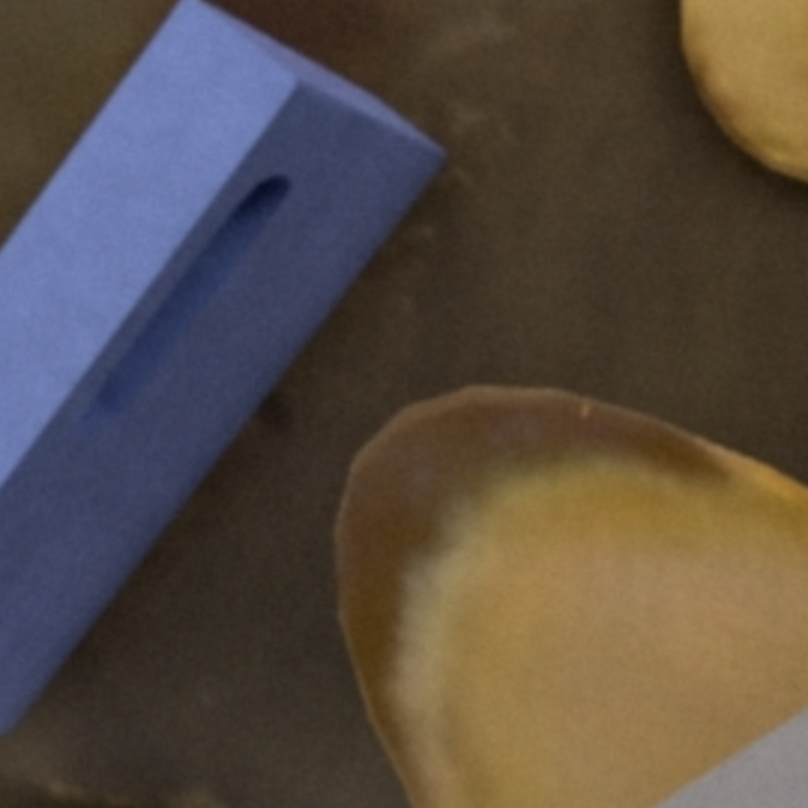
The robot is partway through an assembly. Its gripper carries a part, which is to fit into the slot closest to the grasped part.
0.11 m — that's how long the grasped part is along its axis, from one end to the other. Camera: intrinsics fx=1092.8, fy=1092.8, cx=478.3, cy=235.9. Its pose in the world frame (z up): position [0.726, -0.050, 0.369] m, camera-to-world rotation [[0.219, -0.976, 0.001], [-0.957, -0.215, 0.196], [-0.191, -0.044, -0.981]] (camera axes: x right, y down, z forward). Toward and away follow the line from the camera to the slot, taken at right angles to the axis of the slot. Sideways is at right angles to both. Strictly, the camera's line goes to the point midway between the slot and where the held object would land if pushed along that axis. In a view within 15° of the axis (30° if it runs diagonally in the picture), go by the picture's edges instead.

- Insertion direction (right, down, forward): [-0.77, -0.61, 0.18]

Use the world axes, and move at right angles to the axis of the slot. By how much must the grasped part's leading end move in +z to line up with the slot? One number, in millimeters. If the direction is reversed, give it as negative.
-7

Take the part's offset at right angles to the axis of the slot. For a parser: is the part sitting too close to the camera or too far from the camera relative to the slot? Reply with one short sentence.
It is too close to the camera.

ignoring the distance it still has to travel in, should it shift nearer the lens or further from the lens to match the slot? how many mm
further from the lens, 9 mm

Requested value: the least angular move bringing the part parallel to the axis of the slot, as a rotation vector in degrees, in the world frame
[-2, 1, 7]
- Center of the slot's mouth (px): x=183, y=306

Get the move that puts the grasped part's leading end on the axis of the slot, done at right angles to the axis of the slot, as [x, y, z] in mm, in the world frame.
[-6.0, 2.9, -7.2]

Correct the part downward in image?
Yes

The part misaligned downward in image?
No

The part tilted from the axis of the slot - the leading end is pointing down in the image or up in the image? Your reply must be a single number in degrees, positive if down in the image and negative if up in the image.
-6
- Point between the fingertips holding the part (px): x=729, y=769

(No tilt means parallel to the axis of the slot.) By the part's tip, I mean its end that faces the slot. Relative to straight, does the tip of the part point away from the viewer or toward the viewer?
toward

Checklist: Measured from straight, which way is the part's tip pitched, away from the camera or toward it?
The tip is pitched 4° toward the camera.

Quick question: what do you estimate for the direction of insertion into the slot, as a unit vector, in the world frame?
[0.43, 0.90, 0.00]
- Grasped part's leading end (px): x=380, y=432
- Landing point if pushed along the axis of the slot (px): x=187, y=267
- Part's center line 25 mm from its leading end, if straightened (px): x=537, y=566
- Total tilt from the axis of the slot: 7°
